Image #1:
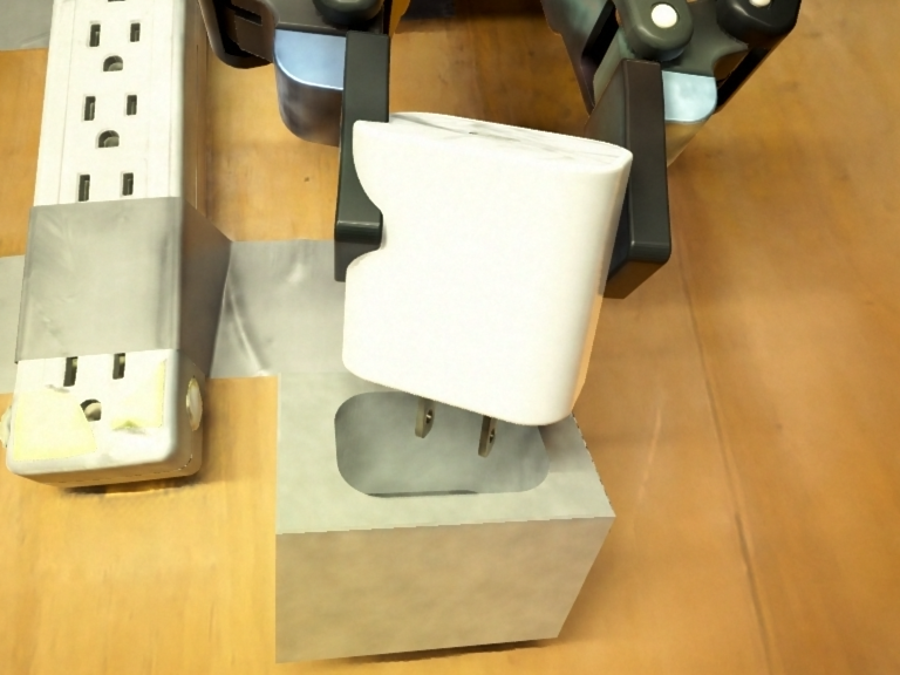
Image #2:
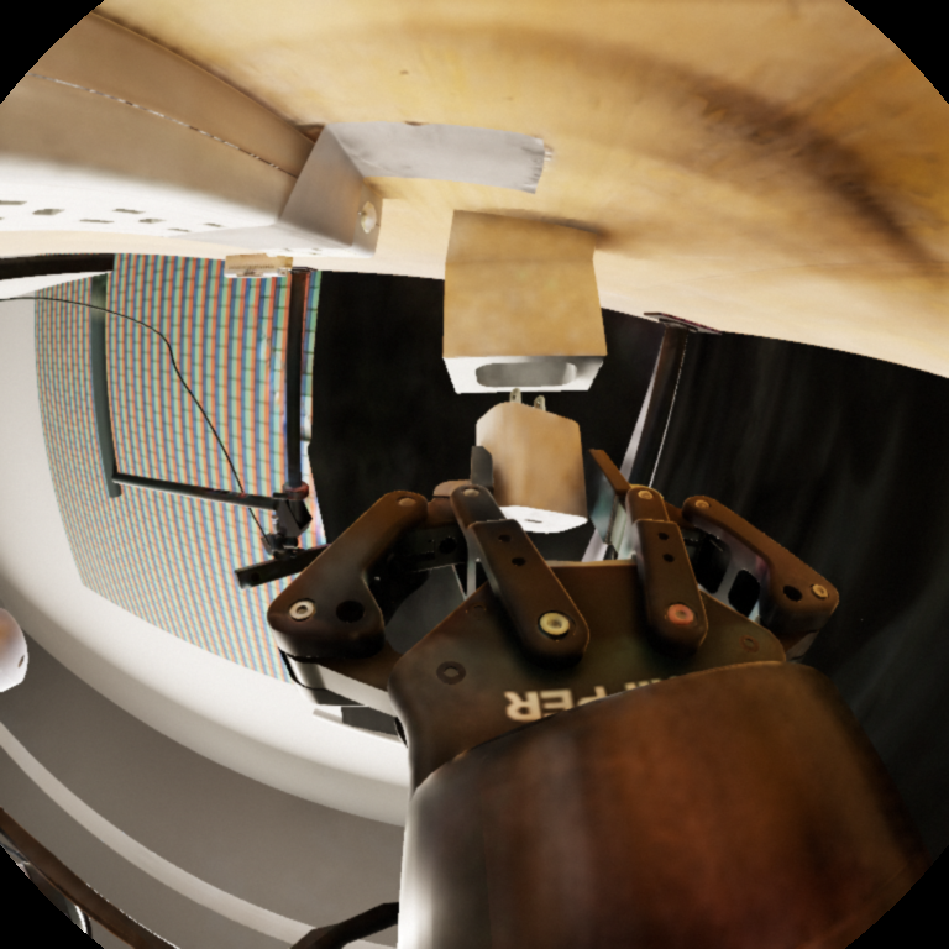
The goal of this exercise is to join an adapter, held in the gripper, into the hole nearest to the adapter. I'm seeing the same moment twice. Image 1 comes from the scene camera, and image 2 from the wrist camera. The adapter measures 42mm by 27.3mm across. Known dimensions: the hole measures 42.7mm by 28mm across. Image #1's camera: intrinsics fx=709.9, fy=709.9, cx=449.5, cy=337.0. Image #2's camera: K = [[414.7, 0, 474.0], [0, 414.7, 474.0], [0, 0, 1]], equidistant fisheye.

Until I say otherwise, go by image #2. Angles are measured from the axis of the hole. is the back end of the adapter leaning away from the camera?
no
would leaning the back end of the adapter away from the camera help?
yes
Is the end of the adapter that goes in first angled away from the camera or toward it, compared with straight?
away
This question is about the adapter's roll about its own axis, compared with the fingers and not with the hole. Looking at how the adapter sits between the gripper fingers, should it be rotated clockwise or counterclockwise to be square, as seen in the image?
Counterclockwise
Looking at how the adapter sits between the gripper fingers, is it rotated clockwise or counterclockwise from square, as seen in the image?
Clockwise
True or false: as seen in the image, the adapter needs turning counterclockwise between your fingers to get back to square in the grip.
True
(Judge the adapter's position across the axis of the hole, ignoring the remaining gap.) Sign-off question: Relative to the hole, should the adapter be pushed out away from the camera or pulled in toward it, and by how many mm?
In toward the camera, 6.4 mm
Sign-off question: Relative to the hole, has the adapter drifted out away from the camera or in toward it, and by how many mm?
Out away from the camera, 6.4 mm
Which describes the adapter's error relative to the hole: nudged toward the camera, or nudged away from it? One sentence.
It's nudged away from the camera.
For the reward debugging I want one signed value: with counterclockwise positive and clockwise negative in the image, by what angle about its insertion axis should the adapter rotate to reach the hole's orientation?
33°
